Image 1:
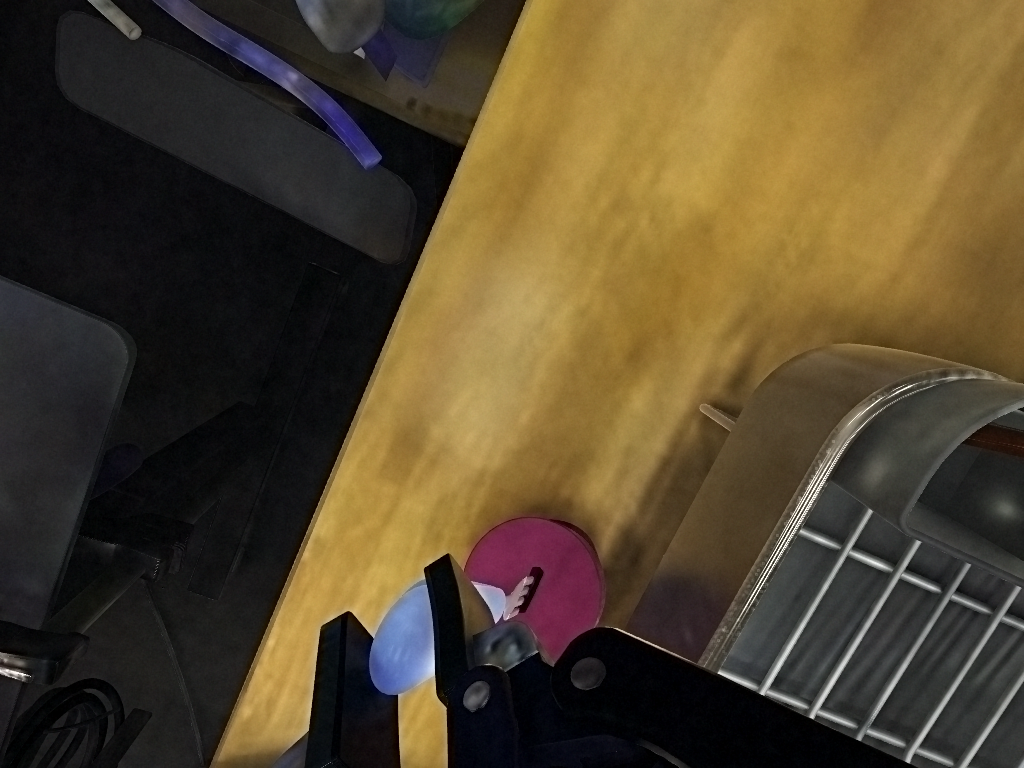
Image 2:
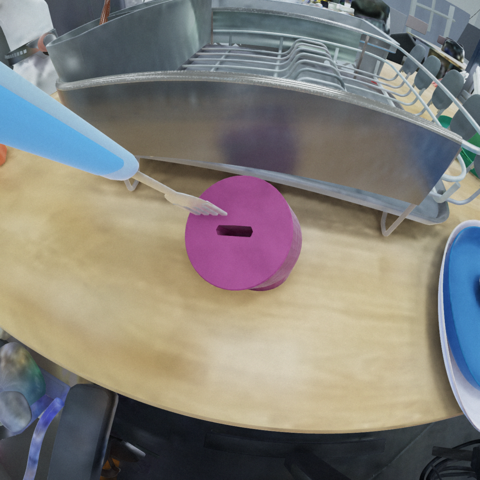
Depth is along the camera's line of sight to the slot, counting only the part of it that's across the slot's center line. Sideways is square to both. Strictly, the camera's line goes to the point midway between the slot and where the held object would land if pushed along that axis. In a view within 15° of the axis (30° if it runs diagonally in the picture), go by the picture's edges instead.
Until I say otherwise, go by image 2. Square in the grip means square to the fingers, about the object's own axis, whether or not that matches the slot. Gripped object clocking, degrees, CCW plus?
+33°
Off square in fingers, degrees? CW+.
-33°
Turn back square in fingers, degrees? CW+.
+33°
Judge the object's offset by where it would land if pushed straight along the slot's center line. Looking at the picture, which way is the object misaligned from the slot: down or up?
Up
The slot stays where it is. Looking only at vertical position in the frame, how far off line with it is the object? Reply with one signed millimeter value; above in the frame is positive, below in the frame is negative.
+2.9 mm
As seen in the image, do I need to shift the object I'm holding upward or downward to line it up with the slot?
downward
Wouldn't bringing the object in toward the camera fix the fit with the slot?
Yes
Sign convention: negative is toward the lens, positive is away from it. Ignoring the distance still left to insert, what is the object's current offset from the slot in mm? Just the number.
1.5
